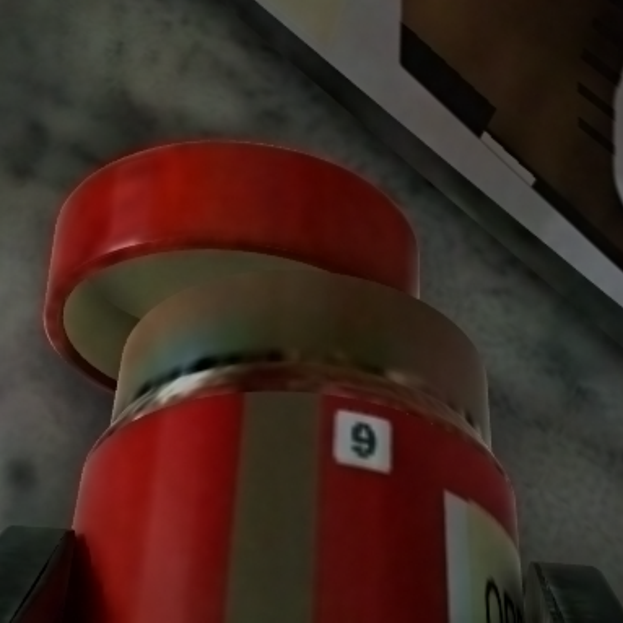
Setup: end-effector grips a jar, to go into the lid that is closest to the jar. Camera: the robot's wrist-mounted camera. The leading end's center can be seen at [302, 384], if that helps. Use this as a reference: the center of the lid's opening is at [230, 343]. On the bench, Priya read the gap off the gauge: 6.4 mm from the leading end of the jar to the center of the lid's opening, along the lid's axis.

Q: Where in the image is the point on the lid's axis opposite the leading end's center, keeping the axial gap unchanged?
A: [226, 394]

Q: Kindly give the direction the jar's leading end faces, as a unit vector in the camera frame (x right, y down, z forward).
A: [0.06, -0.69, 0.72]

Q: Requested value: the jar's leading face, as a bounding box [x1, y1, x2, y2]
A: [122, 269, 485, 478]

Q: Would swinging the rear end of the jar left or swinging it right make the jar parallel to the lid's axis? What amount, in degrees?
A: right, 1 deg

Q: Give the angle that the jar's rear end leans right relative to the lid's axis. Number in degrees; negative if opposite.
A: -1

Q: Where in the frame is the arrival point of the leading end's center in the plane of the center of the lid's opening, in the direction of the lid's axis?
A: [304, 332]

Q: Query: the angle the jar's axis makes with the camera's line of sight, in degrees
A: 57 deg

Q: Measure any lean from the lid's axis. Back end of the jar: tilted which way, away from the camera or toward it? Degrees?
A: Toward the camera, 7°

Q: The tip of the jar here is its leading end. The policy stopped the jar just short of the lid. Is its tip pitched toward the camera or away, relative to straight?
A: Its tip is pitched away from the camera.

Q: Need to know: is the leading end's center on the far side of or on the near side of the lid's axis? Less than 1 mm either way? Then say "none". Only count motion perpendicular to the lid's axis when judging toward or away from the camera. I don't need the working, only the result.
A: near side

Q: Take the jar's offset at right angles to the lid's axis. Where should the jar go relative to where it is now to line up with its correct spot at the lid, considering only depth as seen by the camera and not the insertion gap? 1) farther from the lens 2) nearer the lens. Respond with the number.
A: 1

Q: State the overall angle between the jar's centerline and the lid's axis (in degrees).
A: 7 deg
